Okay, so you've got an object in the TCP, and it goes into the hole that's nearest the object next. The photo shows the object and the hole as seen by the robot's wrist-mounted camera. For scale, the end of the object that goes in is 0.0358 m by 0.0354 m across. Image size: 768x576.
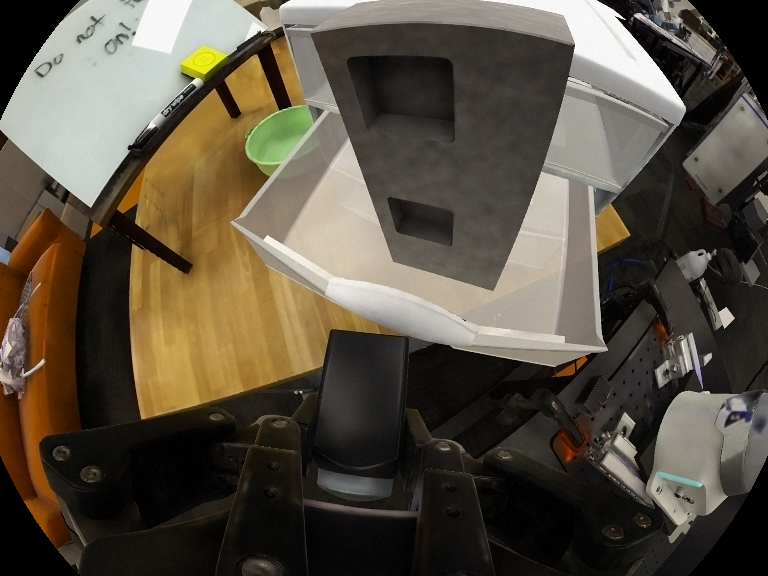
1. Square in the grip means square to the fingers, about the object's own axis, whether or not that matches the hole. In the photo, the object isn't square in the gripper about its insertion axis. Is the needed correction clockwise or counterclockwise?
Clockwise
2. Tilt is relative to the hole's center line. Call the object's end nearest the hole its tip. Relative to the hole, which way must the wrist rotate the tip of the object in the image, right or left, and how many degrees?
Right, 13 degrees
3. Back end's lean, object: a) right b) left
a
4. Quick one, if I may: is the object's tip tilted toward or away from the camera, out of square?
Away
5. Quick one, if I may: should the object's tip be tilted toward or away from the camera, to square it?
Toward
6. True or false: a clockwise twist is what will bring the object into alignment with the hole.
False
